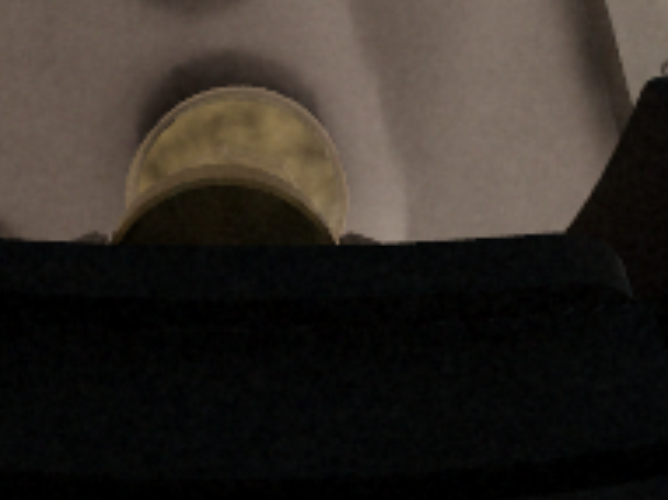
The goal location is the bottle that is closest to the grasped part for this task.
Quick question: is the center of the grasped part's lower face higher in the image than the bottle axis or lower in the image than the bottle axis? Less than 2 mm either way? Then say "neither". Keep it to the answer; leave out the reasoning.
neither
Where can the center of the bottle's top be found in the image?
(231, 227)
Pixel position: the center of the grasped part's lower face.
(222, 273)
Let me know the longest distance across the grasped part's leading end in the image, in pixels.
232
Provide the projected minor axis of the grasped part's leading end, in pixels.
210
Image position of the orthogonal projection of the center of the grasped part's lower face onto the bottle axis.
(222, 275)
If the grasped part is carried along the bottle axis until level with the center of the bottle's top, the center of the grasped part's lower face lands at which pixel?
(231, 225)
